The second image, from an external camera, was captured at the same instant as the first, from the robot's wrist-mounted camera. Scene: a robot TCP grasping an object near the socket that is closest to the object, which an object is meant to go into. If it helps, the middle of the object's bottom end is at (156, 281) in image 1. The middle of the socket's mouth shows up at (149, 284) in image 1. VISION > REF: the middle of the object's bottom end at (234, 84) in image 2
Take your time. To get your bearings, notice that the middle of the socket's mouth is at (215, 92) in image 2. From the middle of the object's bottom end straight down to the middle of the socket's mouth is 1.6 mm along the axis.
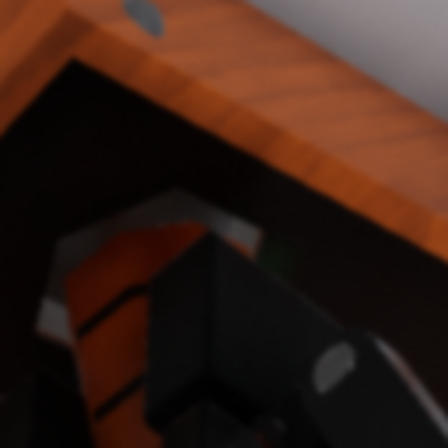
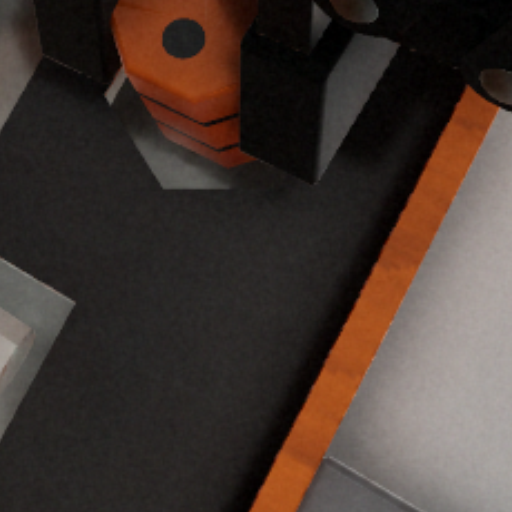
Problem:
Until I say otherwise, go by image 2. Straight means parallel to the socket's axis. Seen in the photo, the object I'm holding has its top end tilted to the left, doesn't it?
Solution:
Yes

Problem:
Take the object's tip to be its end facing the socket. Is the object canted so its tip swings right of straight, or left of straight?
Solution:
Right

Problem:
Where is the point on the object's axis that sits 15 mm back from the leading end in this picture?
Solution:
(211, 31)

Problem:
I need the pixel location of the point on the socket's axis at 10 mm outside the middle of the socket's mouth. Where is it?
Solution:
(214, 66)

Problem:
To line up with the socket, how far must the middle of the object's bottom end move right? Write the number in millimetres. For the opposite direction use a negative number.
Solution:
-1.8

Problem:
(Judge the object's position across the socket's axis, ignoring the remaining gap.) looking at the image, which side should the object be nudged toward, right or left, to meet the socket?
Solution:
left

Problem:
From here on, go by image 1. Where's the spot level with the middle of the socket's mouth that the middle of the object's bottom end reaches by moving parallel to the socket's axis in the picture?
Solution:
(150, 268)

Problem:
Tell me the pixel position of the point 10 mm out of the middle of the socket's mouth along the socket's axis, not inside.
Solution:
(185, 369)

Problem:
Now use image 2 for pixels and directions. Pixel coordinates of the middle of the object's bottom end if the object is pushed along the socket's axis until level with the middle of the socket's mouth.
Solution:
(234, 88)

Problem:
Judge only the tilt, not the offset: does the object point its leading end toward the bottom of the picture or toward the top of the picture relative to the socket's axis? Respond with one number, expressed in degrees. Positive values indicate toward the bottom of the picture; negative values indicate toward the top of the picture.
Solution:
4.5

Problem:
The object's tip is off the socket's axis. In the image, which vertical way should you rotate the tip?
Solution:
Up
